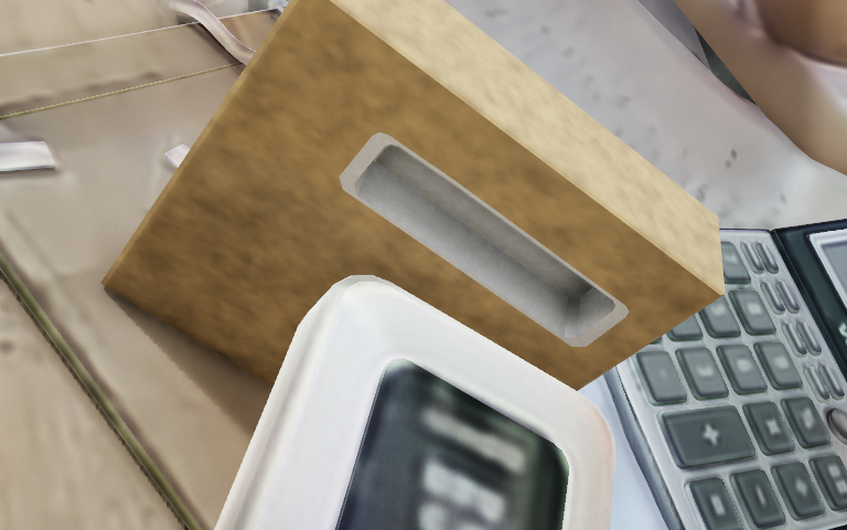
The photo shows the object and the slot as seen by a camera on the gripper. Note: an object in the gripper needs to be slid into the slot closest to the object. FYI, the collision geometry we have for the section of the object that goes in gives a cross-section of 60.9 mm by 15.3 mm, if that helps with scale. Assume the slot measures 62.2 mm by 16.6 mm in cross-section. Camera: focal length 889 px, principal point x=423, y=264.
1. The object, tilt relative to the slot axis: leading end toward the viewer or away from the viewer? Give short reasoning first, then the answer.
If it were straight, the object would be seen about 47° from end-on
It's seen about 56° from end-on
Its back end leans 56 - 47 = 9° away from the viewer, so its leading end points toward the viewer
Answer: Toward
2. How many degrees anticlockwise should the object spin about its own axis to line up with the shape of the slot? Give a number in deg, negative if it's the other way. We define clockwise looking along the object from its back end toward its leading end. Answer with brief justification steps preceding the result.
Across its leading end, its midline runs from x=351, y=283 to x=579, y=411
Matched to the slot, that would run from x=353, y=281 to x=575, y=413
So it's rolled about 2° anticlockwise
Answer: -2
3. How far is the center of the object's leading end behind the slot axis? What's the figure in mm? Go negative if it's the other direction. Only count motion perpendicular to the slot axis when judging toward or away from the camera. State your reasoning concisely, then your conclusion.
Leading end at x=470, y=350, slot at x=487, y=248
Gap along the axis ≈ 34.6 mm
Pushed straight in, it lands at x=494, y=230
Its miss has a component of 18.4 px toward the viewer
Scale that way ≈ 3.64 px/mm
Offset = 18.4 / 3.64 = 5.1 mm
Answer: -5.1
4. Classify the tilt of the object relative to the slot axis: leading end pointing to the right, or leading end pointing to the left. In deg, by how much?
1 degree right
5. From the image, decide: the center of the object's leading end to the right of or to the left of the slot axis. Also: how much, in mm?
0.8 mm right
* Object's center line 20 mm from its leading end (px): x=447, y=447
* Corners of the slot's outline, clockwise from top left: x=391, y=139, x=622, y=305, x=570, y=342, x=347, y=188
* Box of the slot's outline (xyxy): [347, 139, 622, 342]
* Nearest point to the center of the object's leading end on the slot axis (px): x=462, y=367
